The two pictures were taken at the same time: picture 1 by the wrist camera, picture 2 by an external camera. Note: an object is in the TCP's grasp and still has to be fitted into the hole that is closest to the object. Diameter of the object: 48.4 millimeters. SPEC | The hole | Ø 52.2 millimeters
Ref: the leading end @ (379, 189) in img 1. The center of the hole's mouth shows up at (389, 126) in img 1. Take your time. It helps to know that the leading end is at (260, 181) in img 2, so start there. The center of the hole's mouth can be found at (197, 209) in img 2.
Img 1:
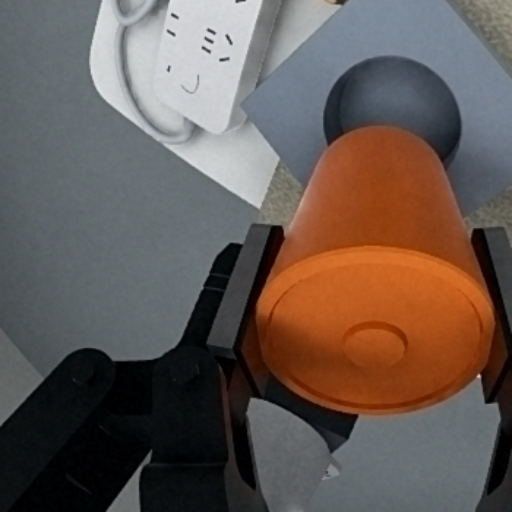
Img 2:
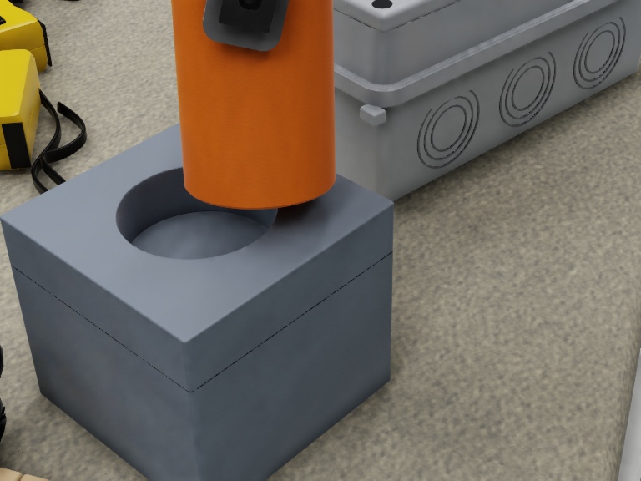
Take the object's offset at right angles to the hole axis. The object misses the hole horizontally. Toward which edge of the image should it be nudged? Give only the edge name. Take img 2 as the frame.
left

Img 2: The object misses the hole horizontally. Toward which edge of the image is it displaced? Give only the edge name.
right

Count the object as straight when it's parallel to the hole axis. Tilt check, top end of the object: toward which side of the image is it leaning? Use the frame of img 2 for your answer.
Right

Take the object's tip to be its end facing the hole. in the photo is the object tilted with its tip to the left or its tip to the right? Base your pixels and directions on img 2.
left

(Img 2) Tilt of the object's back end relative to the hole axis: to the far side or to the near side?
far side

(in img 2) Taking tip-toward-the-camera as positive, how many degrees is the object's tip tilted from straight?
13 degrees
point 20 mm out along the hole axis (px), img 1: (376, 141)
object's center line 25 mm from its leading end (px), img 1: (378, 221)
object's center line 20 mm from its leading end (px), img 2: (257, 121)
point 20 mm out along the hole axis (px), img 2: (191, 157)
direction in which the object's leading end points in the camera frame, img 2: [0.02, 0.92, 0.40]
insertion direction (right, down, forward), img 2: [0.02, 0.80, 0.60]
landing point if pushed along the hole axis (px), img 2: (261, 206)
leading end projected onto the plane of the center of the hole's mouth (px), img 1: (385, 179)

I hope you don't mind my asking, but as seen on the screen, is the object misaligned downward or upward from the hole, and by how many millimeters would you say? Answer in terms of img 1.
Downward, 21.0 mm

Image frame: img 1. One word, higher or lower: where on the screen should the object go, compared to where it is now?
higher
